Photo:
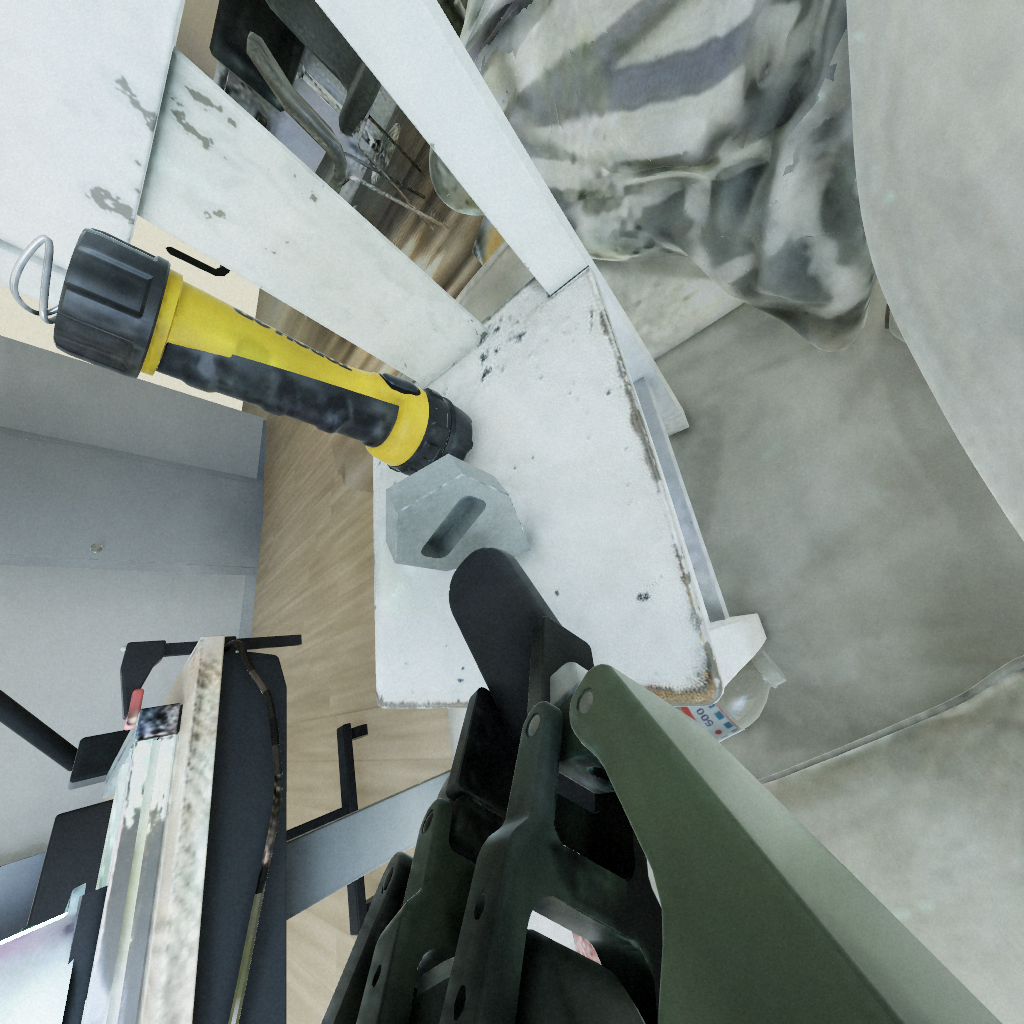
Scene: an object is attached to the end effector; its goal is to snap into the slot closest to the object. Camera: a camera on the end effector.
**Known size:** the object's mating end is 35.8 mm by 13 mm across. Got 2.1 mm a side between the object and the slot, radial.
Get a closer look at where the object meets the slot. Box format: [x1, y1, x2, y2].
[310, 430, 590, 710]
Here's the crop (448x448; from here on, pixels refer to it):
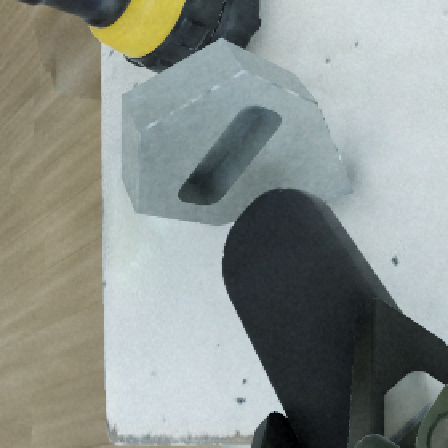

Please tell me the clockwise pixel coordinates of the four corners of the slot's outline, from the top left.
(247, 100), (287, 116), (214, 207), (171, 199)

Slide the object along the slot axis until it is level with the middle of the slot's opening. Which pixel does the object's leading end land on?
(230, 169)

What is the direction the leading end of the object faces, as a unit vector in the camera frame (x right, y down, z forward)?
[-0.50, -0.66, 0.57]

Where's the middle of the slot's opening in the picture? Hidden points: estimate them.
(229, 157)

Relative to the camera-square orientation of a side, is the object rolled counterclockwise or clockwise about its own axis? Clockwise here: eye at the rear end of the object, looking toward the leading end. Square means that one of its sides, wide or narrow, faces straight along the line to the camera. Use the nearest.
Counterclockwise

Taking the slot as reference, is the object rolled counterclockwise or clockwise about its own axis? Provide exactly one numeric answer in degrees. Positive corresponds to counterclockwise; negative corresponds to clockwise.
0

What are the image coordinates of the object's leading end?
(254, 210)

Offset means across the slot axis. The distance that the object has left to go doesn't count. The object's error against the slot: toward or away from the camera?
Away

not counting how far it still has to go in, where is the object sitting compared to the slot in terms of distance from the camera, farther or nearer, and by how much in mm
farther, 5.2 mm

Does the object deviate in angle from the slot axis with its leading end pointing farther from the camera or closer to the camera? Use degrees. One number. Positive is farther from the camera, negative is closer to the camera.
-3

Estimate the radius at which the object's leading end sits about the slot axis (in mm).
5.5 mm
